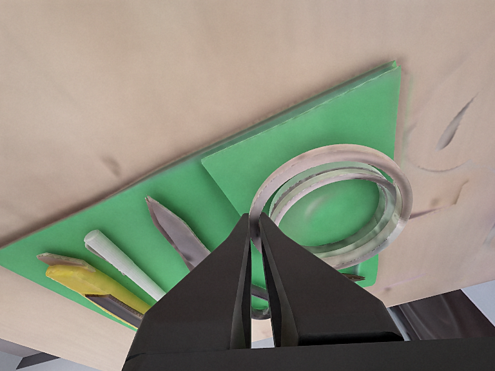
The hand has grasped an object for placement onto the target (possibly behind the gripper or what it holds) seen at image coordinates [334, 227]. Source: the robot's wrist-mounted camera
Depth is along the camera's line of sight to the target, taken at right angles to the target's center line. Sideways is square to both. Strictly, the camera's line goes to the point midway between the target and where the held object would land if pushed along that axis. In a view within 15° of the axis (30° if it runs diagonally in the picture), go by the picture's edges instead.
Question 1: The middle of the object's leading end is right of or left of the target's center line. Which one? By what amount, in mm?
left, 0.8 mm
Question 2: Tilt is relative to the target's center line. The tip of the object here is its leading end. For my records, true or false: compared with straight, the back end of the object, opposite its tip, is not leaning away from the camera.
True
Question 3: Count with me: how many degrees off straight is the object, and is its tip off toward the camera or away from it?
3 degrees, away from the camera.
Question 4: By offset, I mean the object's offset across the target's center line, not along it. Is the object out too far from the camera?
No
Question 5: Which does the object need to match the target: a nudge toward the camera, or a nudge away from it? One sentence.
It needs a nudge away from the camera.
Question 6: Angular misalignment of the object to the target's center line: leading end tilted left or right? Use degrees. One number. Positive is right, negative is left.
1
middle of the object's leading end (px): [326, 216]
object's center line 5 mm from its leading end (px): [329, 222]
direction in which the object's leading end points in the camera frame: [-0.04, -0.55, 0.83]
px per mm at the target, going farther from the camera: 1.0
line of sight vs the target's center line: 53°
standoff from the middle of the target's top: 9.5 mm
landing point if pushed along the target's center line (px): [320, 205]
